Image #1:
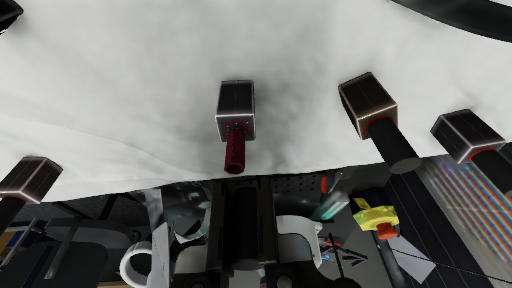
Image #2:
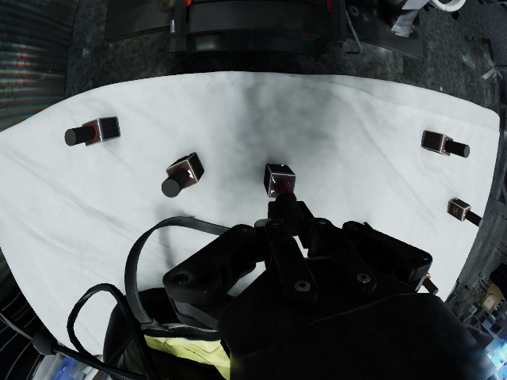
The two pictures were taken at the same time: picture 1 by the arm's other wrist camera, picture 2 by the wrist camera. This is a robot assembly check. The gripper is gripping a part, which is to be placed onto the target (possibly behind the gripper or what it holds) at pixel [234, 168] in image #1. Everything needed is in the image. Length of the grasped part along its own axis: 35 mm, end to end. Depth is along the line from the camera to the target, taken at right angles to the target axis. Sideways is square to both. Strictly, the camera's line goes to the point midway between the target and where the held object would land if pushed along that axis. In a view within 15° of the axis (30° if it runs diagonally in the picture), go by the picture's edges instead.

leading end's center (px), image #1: (247, 194)
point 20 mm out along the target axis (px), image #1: (233, 200)
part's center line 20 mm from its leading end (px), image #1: (248, 231)
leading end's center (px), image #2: (285, 202)
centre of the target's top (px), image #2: (289, 200)
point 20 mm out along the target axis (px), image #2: (294, 209)
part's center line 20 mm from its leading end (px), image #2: (290, 214)
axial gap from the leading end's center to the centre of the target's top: 15 mm
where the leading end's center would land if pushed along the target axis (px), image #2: (281, 195)
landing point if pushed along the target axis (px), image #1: (247, 171)
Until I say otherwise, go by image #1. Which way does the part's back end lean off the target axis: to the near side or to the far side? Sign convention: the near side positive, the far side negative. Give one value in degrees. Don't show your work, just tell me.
4
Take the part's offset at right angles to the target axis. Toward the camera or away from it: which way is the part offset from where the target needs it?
Away
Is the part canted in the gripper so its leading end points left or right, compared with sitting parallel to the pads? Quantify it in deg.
0°
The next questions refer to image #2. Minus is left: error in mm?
-4 mm
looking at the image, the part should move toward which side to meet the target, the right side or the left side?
the right side
